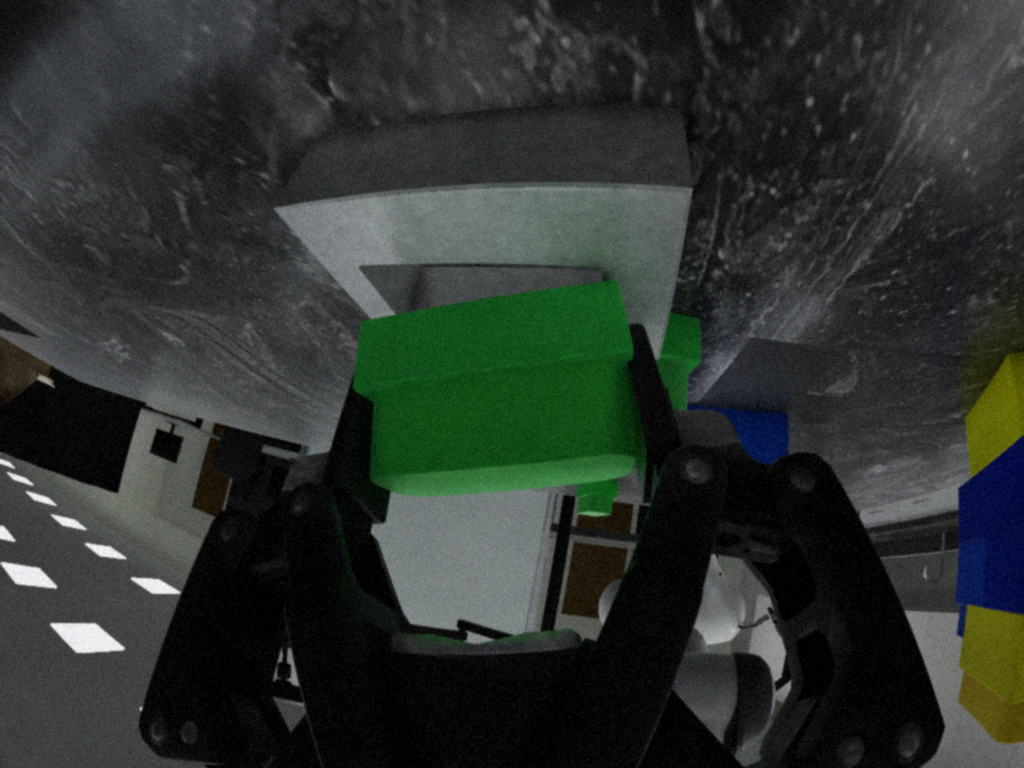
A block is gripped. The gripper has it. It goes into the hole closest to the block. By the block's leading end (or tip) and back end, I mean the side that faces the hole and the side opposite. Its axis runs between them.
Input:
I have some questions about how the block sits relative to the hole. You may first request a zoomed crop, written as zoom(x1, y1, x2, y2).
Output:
zoom(280, 130, 750, 600)
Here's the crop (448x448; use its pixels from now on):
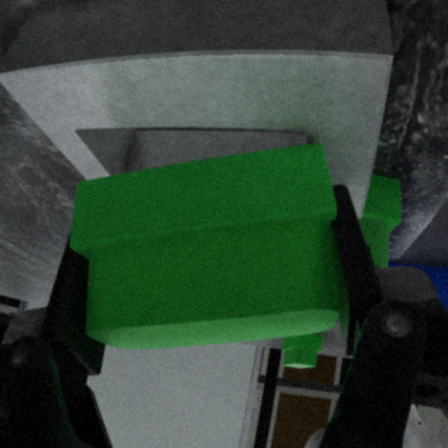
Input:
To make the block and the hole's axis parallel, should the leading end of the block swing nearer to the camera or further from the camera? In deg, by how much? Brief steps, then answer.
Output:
If it were straight, the block would be seen about 64° from end-on
It's seen about 59° from end-on
Its back end leans 64 - 59 = 5° nearer to the camera, so its leading end points further from the camera
Answer: nearer, 5°
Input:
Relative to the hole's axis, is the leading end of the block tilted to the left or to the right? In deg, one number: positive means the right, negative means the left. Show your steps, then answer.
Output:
Leading end at (206, 192)
30 mm back along its center line: (211, 299)
If it were straight, that would be at (183, 299)
The difference has a component of 26.4 px to the right
At about 4.06 px/mm, that's 26.4 / 4.06 = 6.5 mm
Its back end leans asin(6.5 / 30) = 13° that way, so its leading end points to the left
Answer: -13
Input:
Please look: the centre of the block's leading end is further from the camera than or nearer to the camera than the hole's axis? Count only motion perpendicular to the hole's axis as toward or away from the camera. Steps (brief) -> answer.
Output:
Leading end at (206, 192), hole at (194, 161)
Gap along the axis ≈ 10.2 mm
Pushed straight in, it lands at (212, 161)
Its miss has a component of 4.4 px nearer to the camera
Scale that way ≈ 1.77 px/mm
Offset = 4.4 / 1.77 = 2.5 mm
Answer: nearer
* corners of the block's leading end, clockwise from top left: (75, 182), (323, 141), (320, 204), (120, 231)
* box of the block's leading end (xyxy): [75, 141, 323, 231]
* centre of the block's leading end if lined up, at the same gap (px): (187, 192)
